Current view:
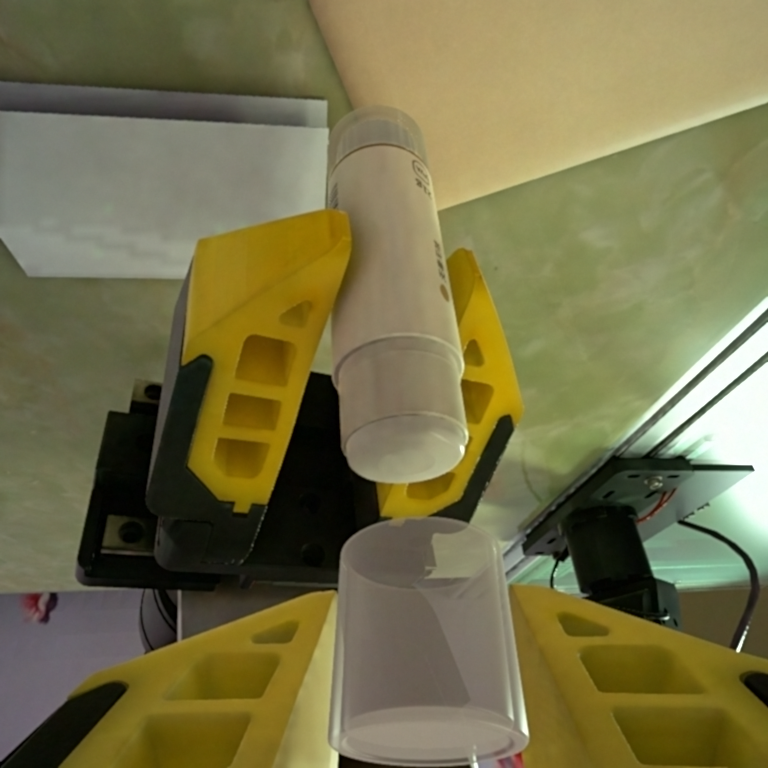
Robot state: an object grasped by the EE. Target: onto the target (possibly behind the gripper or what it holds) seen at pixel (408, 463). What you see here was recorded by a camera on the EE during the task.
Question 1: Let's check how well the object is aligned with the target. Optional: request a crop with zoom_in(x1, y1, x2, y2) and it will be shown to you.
zoom_in(210, 308, 670, 768)
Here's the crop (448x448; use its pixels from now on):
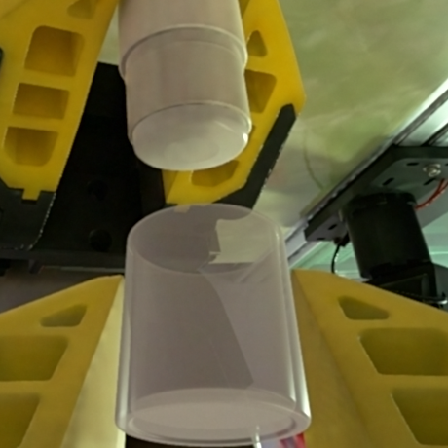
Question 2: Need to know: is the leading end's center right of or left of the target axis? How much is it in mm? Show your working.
Leading end at [205, 242], target at [192, 151]
Gap along the axis ≈ 16.2 mm
Pushed straight on, it lands at [194, 152]
Its miss has a component of 1.5 px right
Scale that way ≈ 5.6 px/mm
Offset = 1.5 / 5.6 = 0.3 mm
Answer: right, 0.3 mm
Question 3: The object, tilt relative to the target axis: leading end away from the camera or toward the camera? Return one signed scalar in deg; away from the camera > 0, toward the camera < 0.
10
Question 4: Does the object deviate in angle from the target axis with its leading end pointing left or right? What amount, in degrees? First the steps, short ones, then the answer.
Leading end at [205, 242]
20 mm back along its center line: [210, 375]
If it were straight, that would be at [222, 379]
The difference has a component of 11.4 px left
At about 7.06 px/mm, that's 11.4 / 7.06 = 1.6 mm
Its back end leans asin(1.6 / 20) = 5° that way, so its leading end points right
Answer: right, 5 degrees
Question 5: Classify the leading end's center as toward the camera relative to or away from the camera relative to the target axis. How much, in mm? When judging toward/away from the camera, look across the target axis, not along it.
away, 0.4 mm
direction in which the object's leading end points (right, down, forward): [0.01, -0.73, 0.68]
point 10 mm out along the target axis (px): [199, 205]
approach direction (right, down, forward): [-0.09, -0.83, 0.55]
